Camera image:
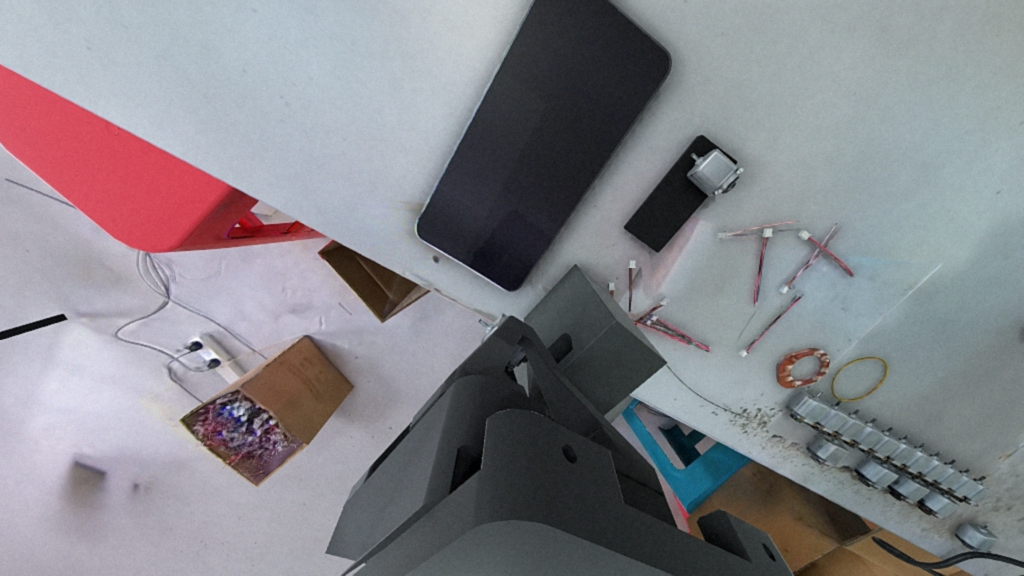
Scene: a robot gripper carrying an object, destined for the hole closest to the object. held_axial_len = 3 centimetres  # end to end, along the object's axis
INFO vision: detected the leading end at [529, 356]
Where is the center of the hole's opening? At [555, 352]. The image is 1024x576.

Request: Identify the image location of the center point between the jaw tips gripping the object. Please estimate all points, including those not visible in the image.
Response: [507, 336]
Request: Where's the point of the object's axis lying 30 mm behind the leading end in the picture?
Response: [479, 320]
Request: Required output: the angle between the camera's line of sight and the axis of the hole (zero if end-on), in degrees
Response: 64°
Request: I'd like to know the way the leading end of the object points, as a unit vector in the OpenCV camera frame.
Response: [0.79, 0.60, 0.12]
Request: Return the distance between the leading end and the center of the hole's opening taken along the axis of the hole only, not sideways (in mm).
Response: 10.2 mm
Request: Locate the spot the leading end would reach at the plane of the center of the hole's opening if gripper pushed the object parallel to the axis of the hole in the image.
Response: [544, 367]
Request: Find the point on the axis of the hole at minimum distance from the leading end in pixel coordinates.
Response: [540, 341]
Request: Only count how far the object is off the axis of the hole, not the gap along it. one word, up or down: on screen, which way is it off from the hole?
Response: down
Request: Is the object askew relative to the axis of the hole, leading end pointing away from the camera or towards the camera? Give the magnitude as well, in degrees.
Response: towards, 5°
